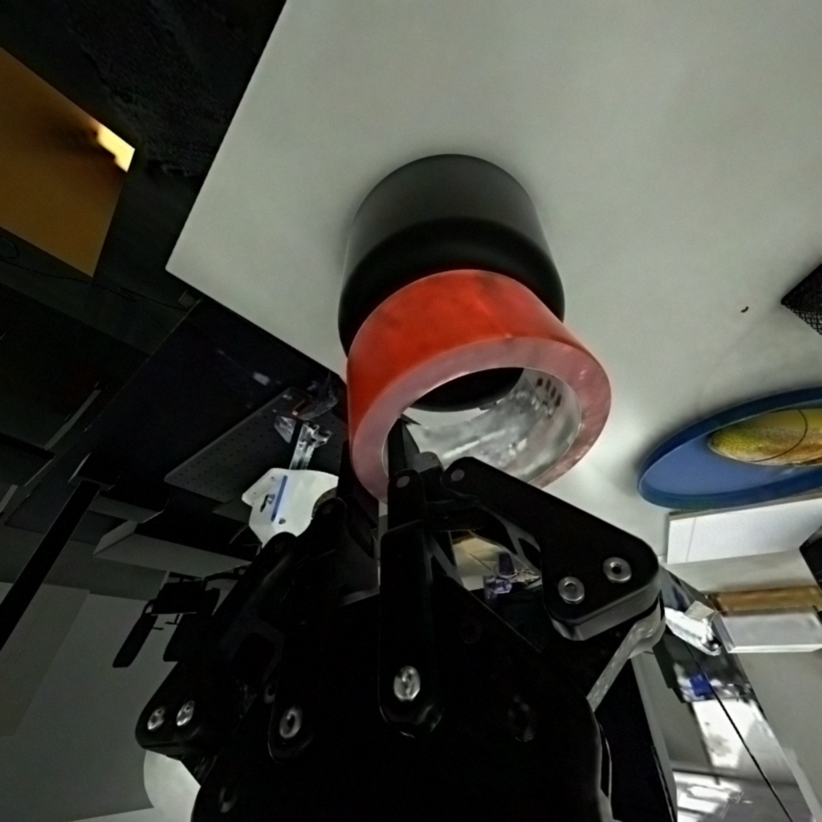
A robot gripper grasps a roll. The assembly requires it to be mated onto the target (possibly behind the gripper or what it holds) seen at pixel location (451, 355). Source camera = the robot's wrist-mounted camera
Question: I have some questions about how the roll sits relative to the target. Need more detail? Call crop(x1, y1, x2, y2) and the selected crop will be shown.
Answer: crop(340, 210, 700, 570)
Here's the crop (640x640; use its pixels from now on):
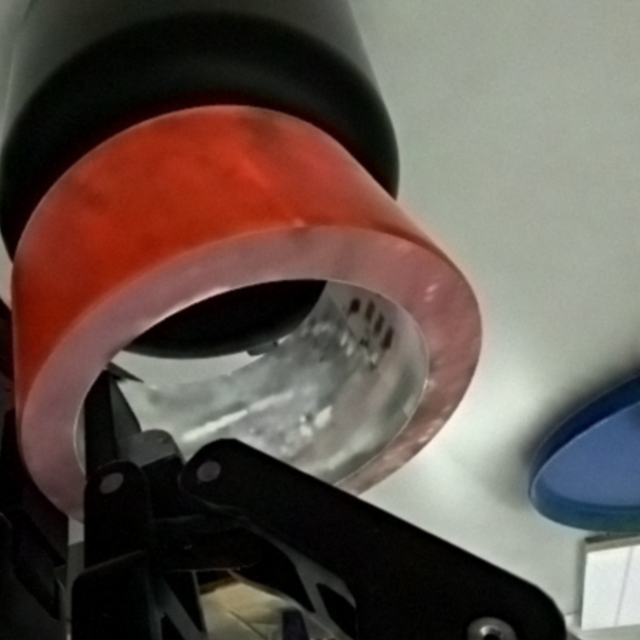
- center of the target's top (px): (198, 259)
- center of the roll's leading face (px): (196, 286)
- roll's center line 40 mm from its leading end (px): (240, 393)
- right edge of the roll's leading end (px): (374, 245)
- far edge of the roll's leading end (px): (210, 402)
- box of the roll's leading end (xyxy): [11, 104, 376, 408]
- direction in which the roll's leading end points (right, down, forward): [-0.16, -0.69, 0.71]
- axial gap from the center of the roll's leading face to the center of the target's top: 12.5 mm
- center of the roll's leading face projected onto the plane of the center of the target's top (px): (194, 255)
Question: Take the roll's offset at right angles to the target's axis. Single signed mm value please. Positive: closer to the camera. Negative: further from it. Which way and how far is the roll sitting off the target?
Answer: 1.6
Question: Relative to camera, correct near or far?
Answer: Far
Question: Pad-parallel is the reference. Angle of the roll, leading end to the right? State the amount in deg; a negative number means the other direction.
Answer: 0.5
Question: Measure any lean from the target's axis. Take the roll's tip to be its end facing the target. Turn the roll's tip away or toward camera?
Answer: toward
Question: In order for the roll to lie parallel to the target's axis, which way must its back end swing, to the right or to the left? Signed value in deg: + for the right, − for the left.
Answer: -11.0
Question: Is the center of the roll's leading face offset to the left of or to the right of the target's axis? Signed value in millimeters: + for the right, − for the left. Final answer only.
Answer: -1.1
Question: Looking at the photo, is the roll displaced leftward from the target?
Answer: Yes
